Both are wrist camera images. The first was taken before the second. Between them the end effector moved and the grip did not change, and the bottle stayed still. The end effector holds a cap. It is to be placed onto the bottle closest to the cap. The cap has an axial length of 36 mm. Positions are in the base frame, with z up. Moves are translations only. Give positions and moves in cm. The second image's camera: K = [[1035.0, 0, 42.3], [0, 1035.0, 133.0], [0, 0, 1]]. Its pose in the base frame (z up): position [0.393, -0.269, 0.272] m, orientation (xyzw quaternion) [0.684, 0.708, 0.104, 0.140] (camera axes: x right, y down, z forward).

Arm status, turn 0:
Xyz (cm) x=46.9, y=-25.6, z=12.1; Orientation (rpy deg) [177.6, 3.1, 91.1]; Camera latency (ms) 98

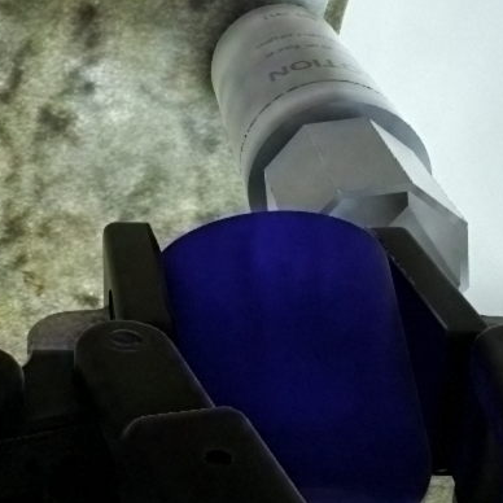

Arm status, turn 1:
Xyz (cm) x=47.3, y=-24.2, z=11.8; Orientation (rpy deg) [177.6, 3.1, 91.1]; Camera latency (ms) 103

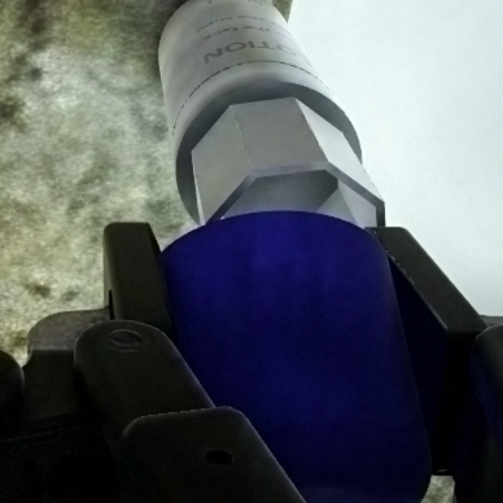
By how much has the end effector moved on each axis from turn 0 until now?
x=0.4, y=1.4, z=-0.3

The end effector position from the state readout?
x=47.3, y=-24.2, z=11.8

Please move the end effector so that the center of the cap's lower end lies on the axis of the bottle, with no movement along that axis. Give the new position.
x=47.3, y=-23.5, z=11.8
